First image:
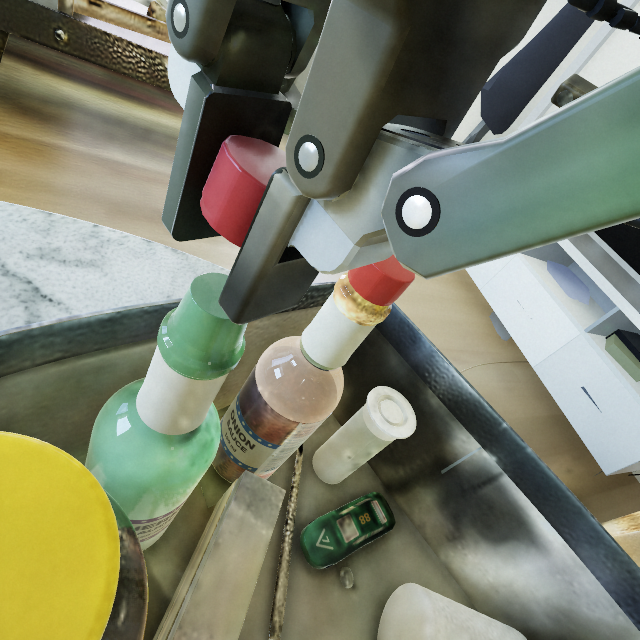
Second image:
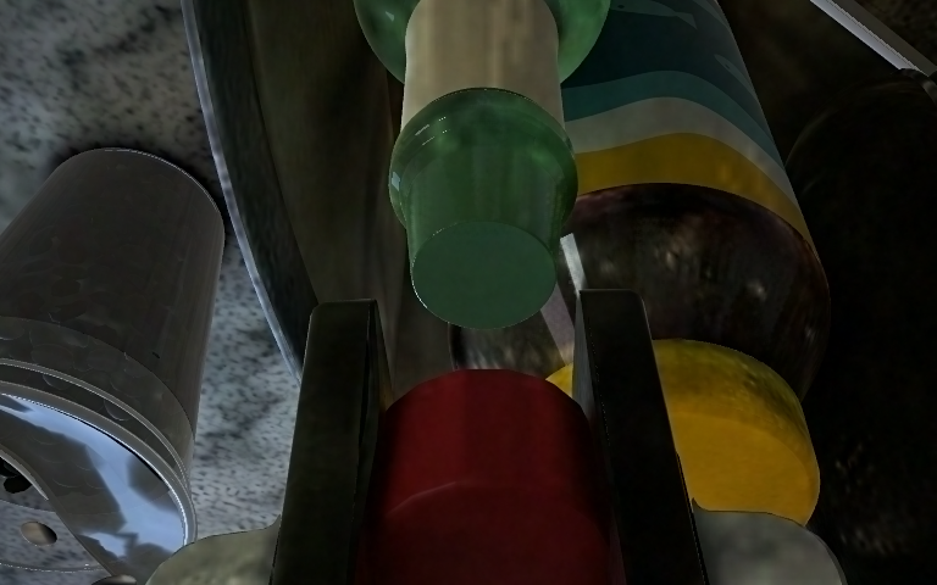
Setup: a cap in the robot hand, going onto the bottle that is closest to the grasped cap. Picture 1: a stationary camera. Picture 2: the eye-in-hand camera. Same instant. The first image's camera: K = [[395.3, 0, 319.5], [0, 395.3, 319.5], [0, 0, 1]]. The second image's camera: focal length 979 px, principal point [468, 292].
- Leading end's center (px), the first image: [249, 222]
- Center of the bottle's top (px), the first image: [223, 295]
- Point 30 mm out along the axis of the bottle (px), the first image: [263, 205]
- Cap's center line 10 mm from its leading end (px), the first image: [268, 186]
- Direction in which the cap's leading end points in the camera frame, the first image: [-0.52, 0.63, 0.57]
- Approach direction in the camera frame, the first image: [-0.46, 0.64, 0.62]
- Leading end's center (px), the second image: [484, 451]
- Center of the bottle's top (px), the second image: [483, 277]
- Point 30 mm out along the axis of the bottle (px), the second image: [483, 478]
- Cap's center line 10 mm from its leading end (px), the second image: [486, 528]
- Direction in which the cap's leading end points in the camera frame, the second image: [-0.01, -0.61, 0.80]
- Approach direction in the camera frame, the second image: [0.01, -0.67, 0.75]
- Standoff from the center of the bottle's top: 25.1 mm
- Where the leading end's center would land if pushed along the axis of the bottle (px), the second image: [484, 289]
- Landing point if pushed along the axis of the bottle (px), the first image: [217, 296]

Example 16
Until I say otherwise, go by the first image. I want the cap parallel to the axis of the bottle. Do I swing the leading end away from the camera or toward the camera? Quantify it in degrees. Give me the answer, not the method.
Away, 2 deg

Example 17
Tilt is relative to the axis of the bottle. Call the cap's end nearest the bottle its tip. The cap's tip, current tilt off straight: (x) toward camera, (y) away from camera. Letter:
x

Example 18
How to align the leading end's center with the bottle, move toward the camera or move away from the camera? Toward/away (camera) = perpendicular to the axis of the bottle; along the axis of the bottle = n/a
Away

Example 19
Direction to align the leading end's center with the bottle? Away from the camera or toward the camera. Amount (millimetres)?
Away, 1.4 mm

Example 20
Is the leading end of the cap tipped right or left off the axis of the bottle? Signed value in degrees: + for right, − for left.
-4

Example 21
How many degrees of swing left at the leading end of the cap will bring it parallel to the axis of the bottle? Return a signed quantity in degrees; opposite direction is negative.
-4

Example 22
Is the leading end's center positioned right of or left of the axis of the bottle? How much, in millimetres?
Left, 1.3 mm

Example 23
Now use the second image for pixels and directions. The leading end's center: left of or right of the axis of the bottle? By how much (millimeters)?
Right, 0.1 mm
